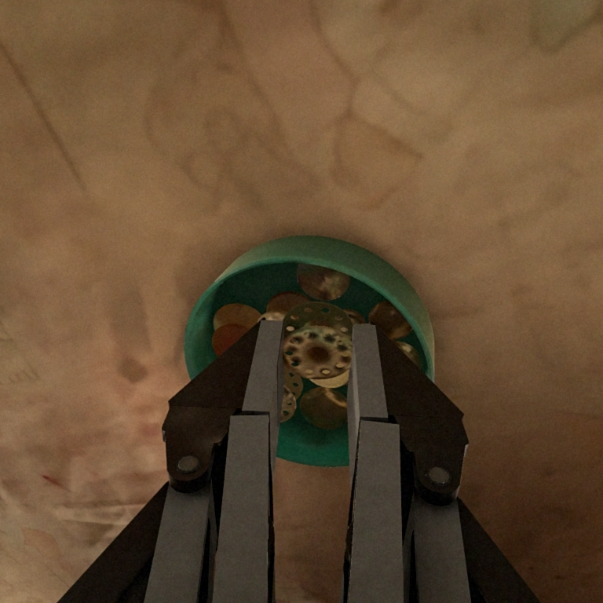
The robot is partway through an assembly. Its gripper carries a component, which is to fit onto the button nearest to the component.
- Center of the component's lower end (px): (317, 328)
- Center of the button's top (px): (322, 278)
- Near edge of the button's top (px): (331, 255)
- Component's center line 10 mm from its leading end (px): (316, 352)
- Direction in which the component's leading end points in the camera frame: [0.05, -0.63, 0.77]
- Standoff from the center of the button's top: 23.4 mm
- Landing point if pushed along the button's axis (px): (332, 289)
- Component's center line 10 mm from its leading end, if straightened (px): (309, 347)

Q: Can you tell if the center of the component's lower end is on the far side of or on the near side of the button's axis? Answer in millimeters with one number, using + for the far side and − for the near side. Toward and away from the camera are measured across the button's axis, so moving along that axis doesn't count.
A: 2.6

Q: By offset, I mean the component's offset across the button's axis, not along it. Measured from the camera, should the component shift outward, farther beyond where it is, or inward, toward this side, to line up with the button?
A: Inward

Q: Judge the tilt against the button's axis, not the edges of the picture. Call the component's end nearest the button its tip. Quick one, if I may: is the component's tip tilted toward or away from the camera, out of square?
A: Toward

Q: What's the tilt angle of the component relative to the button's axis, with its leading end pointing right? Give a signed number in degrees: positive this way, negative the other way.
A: -12.8
